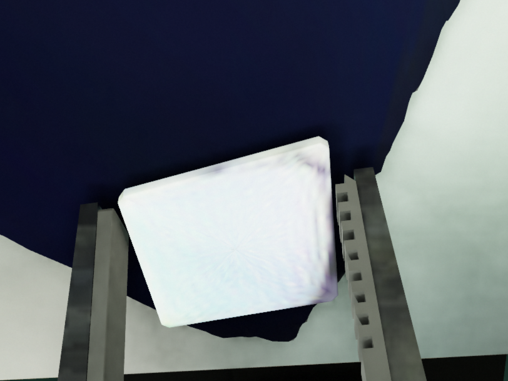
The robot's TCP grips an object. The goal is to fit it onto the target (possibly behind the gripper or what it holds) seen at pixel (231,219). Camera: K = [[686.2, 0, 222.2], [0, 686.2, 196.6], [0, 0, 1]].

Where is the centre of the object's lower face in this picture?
(236, 236)
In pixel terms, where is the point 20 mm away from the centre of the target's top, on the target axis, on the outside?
(232, 286)
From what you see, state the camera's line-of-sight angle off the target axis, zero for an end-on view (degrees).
38.9
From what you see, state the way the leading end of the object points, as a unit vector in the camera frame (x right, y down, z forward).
[-0.01, -0.61, 0.80]
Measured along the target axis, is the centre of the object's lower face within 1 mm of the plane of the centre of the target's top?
no
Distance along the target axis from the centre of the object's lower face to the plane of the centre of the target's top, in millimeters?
3 mm
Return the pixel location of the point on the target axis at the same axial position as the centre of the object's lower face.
(231, 228)
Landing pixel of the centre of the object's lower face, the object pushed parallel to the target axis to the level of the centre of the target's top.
(236, 227)
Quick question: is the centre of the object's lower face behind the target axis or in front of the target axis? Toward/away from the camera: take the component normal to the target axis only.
behind
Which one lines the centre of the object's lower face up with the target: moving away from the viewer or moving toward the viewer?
toward
